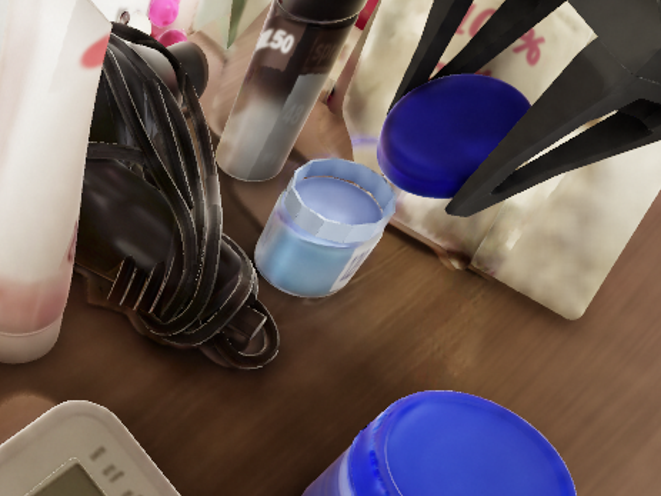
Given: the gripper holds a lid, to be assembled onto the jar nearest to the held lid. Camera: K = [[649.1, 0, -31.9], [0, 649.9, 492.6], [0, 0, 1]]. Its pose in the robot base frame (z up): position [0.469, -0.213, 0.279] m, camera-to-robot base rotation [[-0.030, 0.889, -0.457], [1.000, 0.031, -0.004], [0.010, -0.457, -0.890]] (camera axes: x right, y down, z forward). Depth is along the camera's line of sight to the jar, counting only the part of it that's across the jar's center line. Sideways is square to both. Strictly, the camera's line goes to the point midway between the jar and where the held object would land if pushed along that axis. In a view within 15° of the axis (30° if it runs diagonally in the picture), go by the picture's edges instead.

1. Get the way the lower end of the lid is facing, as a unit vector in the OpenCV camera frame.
[0.33, 0.30, 0.90]
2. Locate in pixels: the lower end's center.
(448, 148)
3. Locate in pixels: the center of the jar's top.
(344, 191)
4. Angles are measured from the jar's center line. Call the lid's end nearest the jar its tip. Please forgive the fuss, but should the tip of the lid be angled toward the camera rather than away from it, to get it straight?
Yes
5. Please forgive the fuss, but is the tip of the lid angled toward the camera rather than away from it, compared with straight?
No
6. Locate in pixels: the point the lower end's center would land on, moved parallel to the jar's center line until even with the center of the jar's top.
(402, 211)
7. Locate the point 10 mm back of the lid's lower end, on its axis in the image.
(455, 131)
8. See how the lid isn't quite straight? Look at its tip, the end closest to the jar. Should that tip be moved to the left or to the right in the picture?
Left
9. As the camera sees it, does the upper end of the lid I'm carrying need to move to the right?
Yes
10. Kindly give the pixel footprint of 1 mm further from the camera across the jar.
1.3
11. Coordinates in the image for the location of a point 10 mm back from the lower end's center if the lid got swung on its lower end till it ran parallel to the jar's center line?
(463, 127)
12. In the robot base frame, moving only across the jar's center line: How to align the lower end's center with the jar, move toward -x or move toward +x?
-x
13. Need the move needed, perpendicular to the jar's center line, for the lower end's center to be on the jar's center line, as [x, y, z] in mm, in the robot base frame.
[-14.4, -26.7, 0.0]
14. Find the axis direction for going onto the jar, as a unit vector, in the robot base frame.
[0.00, 0.00, -1.00]
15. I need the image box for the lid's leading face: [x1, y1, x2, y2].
[376, 98, 525, 200]
